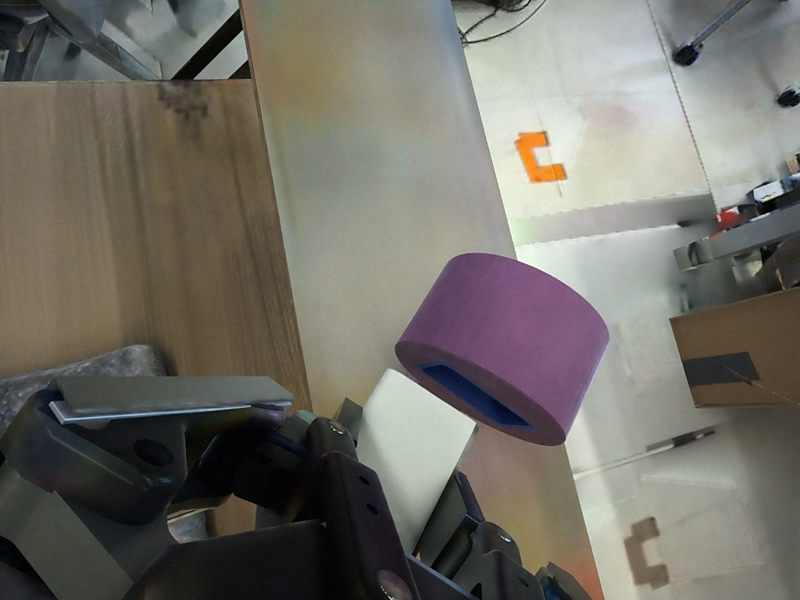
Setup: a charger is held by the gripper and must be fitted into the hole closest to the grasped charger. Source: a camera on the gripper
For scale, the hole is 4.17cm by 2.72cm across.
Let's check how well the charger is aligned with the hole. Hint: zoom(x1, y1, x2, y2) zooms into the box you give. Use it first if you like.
zoom(270, 160, 600, 490)
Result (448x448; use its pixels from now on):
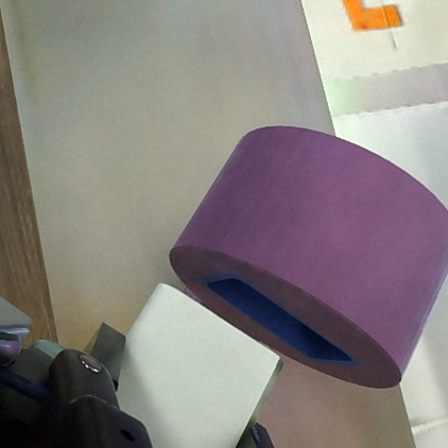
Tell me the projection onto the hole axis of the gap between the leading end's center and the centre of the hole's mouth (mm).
13 mm
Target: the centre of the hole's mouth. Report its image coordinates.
[276, 320]
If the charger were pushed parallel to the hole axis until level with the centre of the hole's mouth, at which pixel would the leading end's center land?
[239, 284]
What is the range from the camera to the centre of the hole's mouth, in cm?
19.6 cm
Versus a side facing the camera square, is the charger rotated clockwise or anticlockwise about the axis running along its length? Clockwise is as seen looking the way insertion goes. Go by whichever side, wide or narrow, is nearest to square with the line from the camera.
Clockwise
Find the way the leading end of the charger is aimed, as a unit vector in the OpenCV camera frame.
[0.50, -0.78, 0.38]
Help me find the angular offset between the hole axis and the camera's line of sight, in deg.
76°
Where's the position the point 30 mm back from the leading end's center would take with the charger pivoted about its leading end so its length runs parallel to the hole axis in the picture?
[156, 429]
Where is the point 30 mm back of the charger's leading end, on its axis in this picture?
[157, 429]
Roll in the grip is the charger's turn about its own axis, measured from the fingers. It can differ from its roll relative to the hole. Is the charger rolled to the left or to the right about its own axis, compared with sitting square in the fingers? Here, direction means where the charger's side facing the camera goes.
Left
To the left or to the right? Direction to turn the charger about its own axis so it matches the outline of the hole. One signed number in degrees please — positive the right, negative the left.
12
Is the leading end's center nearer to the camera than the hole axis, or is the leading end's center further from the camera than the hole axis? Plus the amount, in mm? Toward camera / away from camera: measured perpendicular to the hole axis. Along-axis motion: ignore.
Nearer, 14 mm
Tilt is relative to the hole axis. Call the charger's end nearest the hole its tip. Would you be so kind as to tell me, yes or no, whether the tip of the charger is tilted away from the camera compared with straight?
Yes
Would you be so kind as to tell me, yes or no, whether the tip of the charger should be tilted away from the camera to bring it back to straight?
No
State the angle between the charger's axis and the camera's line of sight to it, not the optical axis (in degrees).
76°
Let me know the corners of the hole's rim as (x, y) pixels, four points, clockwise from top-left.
[202, 283], [236, 276], [358, 362], [310, 358]
